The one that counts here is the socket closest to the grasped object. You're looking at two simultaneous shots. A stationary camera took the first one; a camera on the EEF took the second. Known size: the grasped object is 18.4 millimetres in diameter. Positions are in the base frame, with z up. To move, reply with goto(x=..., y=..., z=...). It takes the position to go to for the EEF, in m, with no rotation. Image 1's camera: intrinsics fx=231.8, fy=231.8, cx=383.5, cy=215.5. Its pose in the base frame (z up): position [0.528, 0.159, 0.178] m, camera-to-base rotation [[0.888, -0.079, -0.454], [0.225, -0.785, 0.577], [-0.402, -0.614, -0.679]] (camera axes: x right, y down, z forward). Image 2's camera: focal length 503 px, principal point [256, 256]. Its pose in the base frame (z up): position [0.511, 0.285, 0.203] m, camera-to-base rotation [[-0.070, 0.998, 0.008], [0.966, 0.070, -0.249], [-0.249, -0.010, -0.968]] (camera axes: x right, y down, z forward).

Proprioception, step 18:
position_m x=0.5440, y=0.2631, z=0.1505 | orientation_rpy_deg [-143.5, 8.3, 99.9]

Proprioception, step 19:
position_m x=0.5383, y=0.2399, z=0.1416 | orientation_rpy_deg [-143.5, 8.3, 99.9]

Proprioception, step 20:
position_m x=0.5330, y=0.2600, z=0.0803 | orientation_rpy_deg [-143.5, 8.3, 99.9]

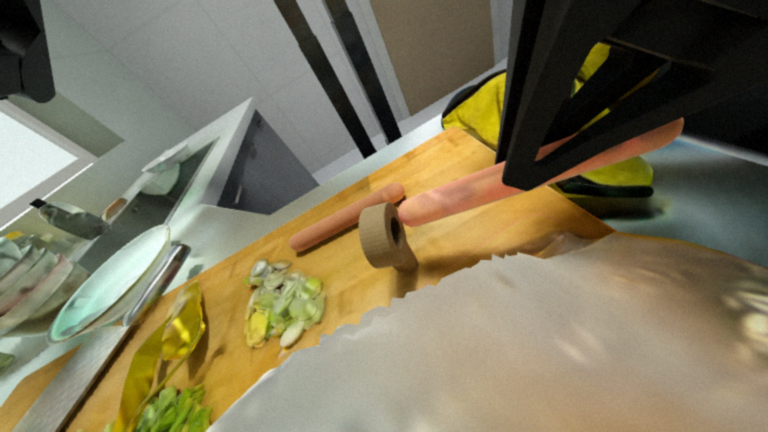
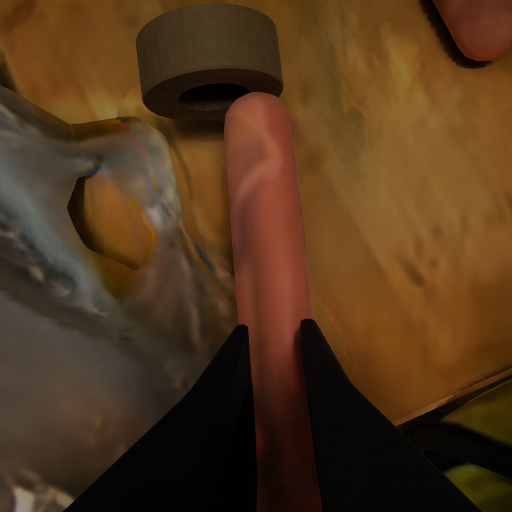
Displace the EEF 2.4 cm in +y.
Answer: goto(x=0.5330, y=0.2840, z=0.0803)
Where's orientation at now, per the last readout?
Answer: [-143.5, 8.3, 99.9]
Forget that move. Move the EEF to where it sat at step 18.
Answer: goto(x=0.5440, y=0.2631, z=0.1505)
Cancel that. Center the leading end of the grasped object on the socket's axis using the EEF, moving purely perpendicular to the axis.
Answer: goto(x=0.5353, y=0.2484, z=0.0800)
